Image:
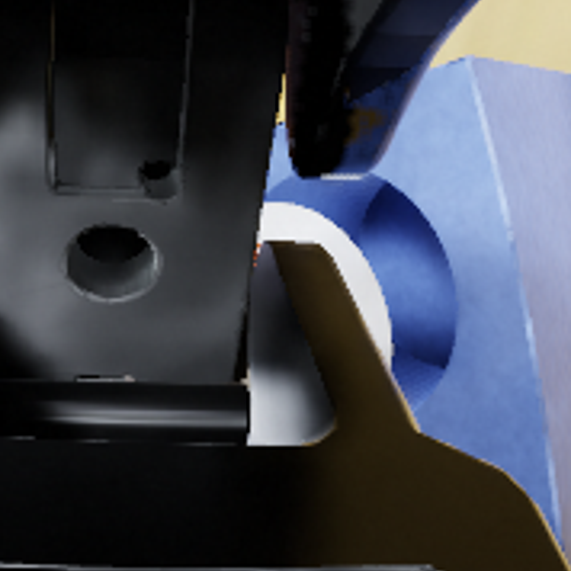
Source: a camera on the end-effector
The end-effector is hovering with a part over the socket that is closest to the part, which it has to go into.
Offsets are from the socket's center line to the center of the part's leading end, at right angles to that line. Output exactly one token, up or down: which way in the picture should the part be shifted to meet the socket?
up

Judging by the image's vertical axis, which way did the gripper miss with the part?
Down

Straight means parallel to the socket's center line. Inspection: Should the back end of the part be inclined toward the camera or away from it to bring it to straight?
The back end should be inclined 4° toward the camera.

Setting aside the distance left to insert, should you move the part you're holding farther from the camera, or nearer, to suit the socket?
Nearer

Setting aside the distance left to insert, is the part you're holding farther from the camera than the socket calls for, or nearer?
Farther

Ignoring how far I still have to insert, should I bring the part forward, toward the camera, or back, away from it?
I should bring it forward.
